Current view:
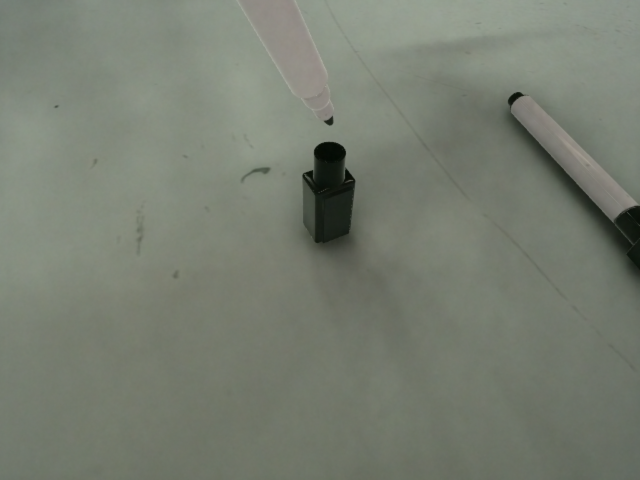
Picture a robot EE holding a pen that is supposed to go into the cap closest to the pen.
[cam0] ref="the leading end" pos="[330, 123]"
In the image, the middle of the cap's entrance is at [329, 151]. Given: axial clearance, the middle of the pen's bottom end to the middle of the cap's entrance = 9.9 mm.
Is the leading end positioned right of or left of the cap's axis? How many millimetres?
left, 0.2 mm
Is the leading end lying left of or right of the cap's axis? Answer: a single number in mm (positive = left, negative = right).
+0.2
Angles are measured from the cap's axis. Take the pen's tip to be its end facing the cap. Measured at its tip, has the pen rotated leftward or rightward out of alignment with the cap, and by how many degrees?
Rightward, 17°
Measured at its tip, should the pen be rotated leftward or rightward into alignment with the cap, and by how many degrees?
Leftward, 17°
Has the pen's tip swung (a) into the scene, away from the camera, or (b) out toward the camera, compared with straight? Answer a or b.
a
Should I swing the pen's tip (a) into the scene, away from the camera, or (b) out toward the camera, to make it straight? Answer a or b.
b
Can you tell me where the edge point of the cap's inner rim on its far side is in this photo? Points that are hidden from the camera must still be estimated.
[330, 143]
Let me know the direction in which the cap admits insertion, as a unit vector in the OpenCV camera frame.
[-0.02, 0.61, 0.79]
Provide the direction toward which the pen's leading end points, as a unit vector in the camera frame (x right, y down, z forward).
[0.29, 0.28, 0.91]
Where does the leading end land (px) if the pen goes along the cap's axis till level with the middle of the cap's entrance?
[329, 151]
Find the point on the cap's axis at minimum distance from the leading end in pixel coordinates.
[331, 123]
